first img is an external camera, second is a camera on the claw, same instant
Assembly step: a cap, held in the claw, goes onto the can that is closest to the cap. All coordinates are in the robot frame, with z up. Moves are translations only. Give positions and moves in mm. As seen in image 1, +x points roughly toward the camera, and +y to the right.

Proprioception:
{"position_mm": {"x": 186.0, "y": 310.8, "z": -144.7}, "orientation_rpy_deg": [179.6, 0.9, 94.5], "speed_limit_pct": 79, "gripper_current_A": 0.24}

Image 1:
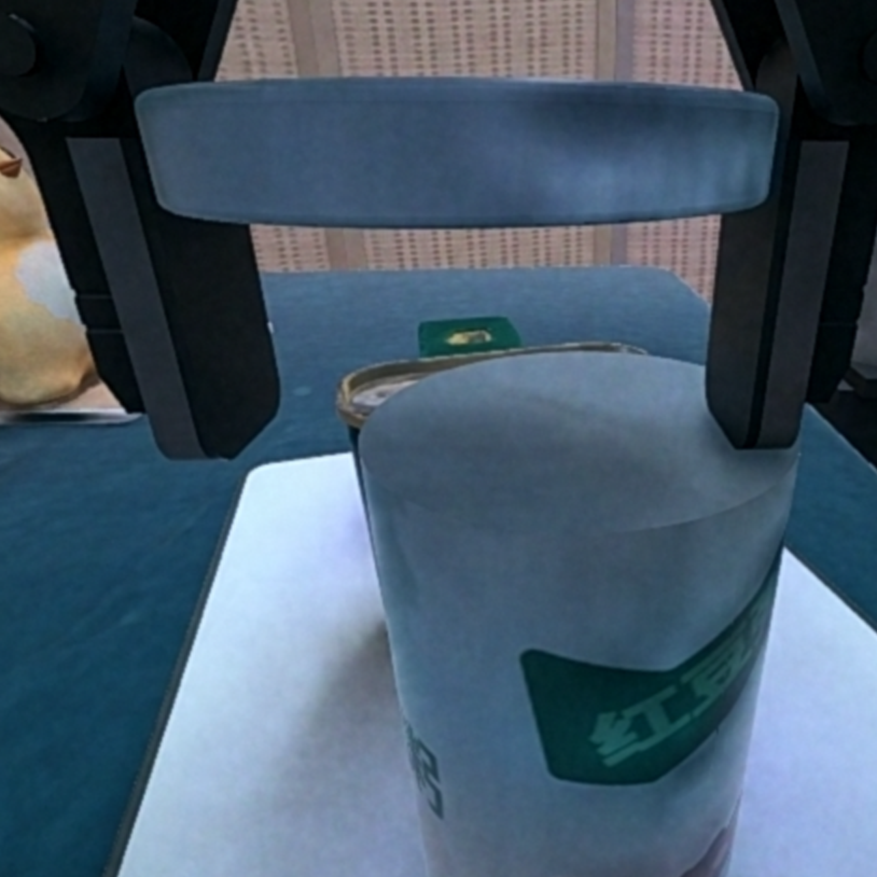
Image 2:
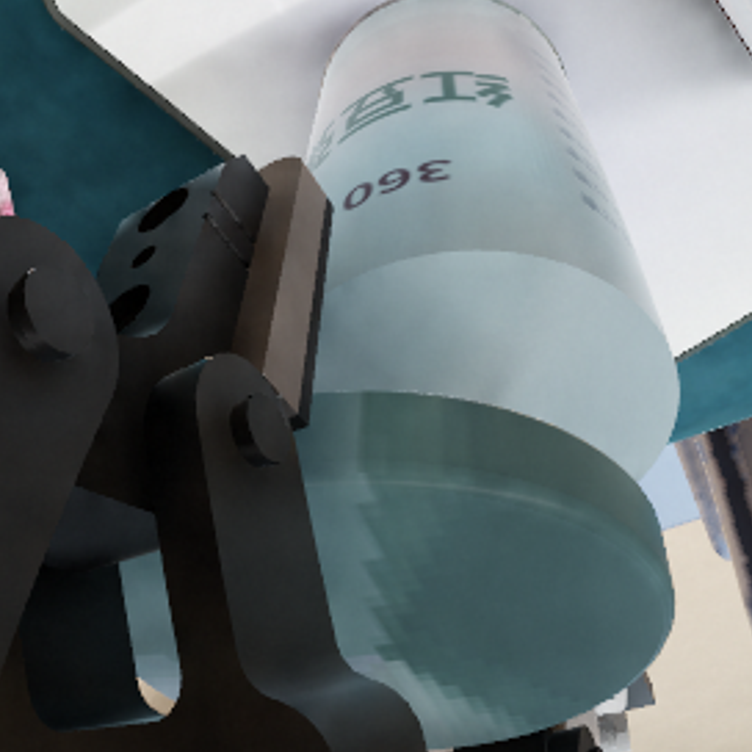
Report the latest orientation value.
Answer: [179.6, 0.9, 94.5]
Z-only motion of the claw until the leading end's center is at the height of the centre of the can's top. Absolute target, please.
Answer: {"x": 186.0, "y": 310.8, "z": -176.9}
